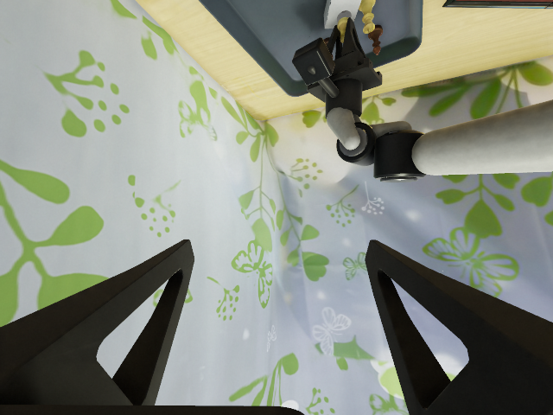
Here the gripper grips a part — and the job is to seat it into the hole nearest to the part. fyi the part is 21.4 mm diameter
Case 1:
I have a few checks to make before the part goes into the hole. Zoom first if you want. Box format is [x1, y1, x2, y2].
[310, 0, 410, 100]
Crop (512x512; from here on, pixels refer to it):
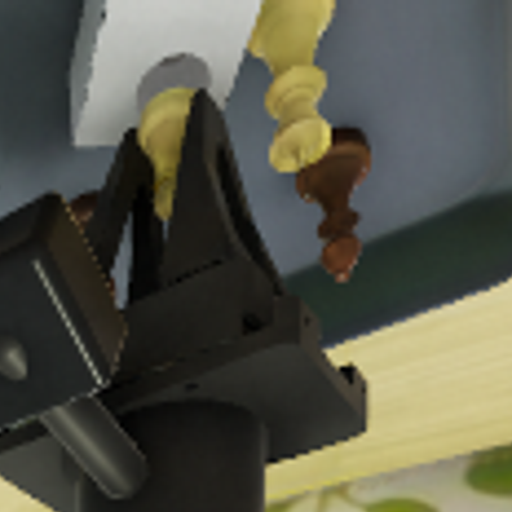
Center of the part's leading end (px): (173, 116)
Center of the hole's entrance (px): (172, 89)
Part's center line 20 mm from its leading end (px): (172, 176)
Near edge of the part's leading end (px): (171, 87)
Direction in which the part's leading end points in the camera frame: [0.05, -1.00, 0.06]
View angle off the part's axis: 48 deg
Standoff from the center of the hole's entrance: 10 mm
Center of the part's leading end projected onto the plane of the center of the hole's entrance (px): (171, 88)
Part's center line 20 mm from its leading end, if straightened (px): (177, 173)
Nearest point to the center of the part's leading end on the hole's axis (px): (174, 117)
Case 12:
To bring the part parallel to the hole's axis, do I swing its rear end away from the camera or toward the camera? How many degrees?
2 deg toward
